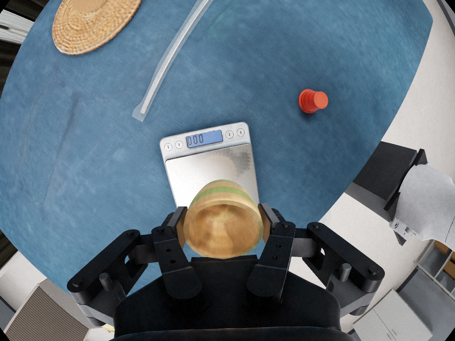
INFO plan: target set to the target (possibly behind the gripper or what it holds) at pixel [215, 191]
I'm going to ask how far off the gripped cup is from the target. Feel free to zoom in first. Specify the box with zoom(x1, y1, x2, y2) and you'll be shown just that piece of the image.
zoom(100, 80, 290, 270)
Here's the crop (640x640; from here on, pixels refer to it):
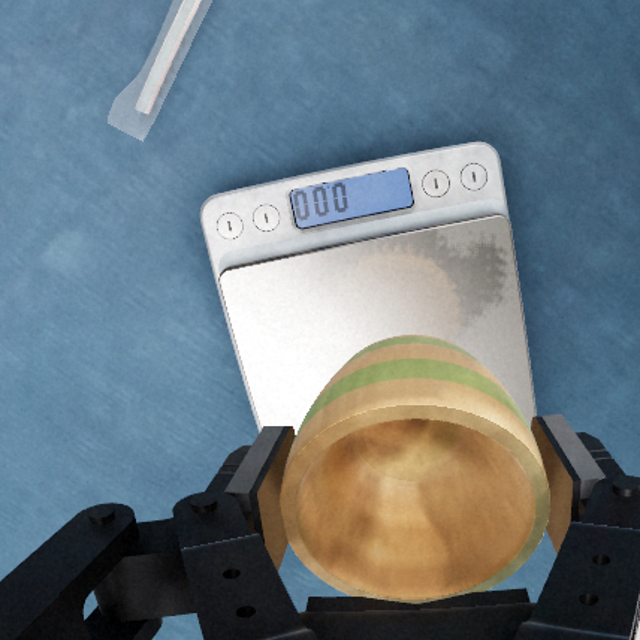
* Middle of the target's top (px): (389, 376)
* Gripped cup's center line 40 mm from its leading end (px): (416, 504)
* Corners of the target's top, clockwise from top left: (214, 270), (509, 211), (543, 464), (287, 514)
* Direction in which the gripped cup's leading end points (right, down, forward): [-0.04, -0.37, 0.93]
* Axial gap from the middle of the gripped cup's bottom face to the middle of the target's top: 45.8 mm
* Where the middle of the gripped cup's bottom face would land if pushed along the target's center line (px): (402, 353)
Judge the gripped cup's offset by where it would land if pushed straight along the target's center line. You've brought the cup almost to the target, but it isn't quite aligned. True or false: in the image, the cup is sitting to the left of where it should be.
False
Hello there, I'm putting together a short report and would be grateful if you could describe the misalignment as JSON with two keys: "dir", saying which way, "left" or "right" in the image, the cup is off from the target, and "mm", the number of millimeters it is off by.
{"dir": "right", "mm": 5.6}
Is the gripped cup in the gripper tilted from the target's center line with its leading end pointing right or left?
Right
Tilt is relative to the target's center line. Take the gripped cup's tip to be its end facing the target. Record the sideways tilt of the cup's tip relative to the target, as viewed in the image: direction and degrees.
Right, 4°
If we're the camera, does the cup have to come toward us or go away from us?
away from us
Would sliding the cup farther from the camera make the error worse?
No
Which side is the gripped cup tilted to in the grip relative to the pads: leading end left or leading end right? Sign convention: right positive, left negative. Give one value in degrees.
0
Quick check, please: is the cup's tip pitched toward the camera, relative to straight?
Yes
